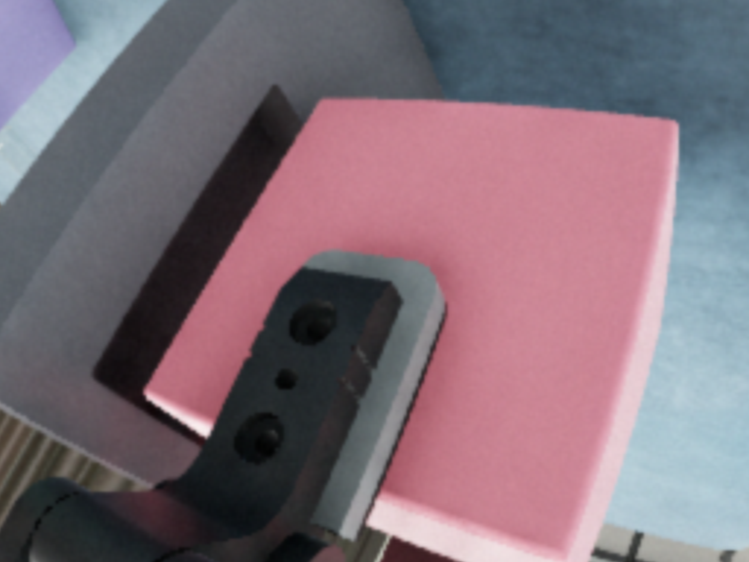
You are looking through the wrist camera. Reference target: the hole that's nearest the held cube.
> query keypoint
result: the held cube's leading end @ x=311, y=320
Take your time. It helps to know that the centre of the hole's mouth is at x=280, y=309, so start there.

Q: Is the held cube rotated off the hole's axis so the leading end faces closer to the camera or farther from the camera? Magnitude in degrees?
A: 3° closer
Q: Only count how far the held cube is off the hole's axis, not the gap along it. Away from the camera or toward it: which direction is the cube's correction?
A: Toward the camera.
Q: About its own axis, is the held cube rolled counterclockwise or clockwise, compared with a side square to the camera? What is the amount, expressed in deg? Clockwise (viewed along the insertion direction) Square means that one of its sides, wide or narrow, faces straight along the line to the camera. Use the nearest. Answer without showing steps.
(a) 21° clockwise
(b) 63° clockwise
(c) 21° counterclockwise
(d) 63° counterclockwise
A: a
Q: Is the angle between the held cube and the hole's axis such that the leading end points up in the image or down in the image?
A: up
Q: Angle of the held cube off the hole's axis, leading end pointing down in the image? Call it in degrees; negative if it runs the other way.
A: -2
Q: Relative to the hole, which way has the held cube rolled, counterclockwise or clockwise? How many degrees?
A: 0°
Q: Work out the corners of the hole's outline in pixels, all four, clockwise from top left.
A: x=275, y=81, x=395, y=269, x=287, y=496, x=89, y=376
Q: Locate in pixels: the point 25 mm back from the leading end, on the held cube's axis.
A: x=410, y=348
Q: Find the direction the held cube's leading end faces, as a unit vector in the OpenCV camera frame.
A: [-0.82, -0.18, 0.54]
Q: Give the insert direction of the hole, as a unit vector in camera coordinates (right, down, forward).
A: [-0.80, -0.13, 0.59]
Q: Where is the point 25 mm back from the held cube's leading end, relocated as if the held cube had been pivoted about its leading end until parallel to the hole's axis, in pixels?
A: x=408, y=344
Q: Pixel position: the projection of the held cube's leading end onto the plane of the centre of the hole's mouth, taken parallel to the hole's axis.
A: x=292, y=316
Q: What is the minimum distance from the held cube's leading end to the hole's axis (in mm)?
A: 4.9
